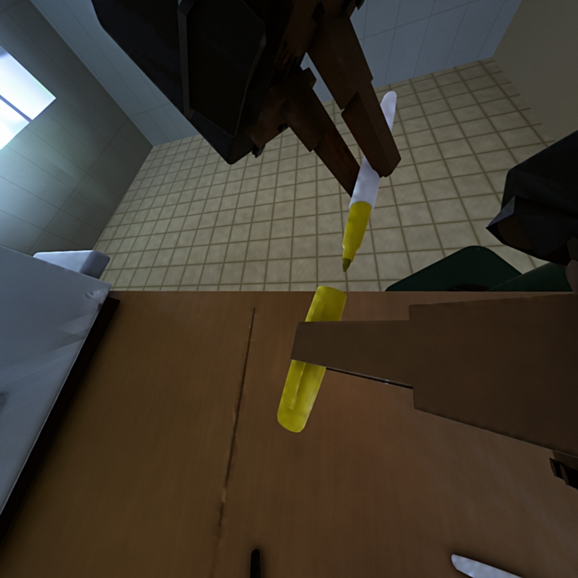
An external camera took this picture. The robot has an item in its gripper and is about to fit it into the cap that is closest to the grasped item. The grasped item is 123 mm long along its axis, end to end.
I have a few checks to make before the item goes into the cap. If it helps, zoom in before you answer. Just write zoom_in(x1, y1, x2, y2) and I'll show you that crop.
zoom_in(290, 220, 390, 320)
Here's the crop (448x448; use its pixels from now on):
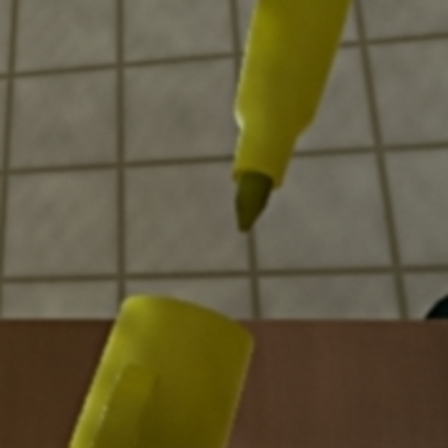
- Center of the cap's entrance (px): (186,325)
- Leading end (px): (243,230)
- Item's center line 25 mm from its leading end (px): (295,30)
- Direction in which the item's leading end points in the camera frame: [-0.31, 0.92, -0.23]
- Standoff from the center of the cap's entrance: 12.5 mm
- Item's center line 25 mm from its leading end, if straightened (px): (303,37)
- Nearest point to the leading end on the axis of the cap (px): (221,216)
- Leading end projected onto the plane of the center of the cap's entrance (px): (209,338)
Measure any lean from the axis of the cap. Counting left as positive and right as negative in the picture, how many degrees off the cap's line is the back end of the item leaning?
2°
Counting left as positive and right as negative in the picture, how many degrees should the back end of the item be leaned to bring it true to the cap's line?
-2°
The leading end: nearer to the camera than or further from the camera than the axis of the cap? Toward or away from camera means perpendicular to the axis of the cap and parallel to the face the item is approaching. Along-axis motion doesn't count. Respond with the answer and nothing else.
Further
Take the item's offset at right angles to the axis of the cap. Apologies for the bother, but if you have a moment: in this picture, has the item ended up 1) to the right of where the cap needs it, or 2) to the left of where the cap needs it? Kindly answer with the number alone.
1
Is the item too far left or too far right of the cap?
right
